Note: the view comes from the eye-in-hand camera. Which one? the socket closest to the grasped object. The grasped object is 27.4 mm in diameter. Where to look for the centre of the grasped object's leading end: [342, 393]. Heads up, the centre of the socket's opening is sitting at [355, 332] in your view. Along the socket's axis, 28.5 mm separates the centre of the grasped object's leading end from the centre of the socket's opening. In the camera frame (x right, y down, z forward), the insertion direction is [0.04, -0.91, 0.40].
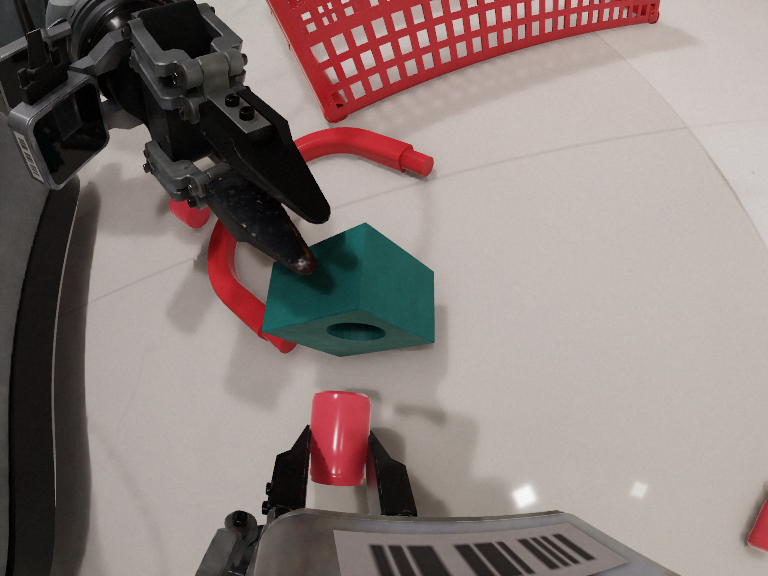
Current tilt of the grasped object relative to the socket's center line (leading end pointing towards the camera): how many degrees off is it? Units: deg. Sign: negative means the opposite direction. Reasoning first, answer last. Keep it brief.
If it were straight, the grasped object would be seen about 83° from end-on
It's seen about 86° from end-on
Its back end leans 86 - 83 = 3° farther from the camera, so its leading end points closer to the camera
Answer: 3
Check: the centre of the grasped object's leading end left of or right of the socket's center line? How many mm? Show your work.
Leading end at [342, 393], socket at [355, 332]
Gap along the axis ≈ 28.5 mm
Pushed straight in, it lands at [346, 334]
Its miss has a component of 9.3 px left
Scale that way ≈ 2.09 px/mm
Offset = 9.3 / 2.09 = 4.4 mm
Answer: Left, 4.4 mm
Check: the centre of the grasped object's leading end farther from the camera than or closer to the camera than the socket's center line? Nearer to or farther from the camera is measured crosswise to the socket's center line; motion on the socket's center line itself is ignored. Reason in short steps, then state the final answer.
Leading end at [342, 393], socket at [355, 332]
Gap along the axis ≈ 28.5 mm
Pushed straight in, it lands at [346, 334]
Its miss has a component of 3.2 px farther from the camera
Scale that way ≈ 0.59 px/mm
Offset = 3.2 / 0.59 = 5.4 mm
Answer: Farther
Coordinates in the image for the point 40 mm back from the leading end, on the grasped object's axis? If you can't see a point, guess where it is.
[336, 477]
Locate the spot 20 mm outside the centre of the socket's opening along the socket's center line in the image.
[353, 373]
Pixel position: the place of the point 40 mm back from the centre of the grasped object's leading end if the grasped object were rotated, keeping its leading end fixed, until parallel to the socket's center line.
[337, 478]
